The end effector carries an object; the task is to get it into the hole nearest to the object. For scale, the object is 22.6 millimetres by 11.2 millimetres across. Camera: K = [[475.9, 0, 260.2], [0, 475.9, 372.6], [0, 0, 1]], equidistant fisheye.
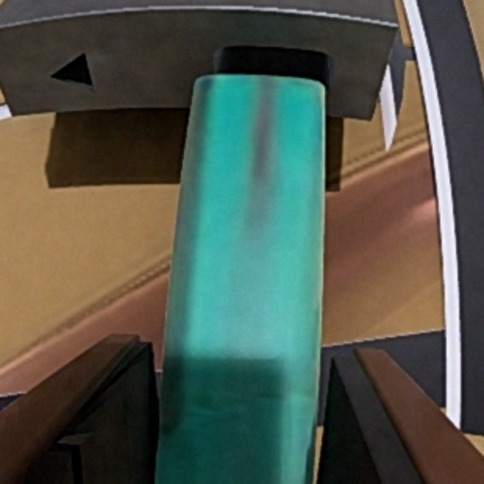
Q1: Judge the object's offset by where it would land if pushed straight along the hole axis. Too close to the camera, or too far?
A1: Too close.

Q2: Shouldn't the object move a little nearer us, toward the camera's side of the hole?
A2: No

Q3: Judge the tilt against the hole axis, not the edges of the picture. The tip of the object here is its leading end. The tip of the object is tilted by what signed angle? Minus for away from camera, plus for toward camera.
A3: +15°

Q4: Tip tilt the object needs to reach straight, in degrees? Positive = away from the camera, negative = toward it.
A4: +15°

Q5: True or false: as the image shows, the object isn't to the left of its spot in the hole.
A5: False
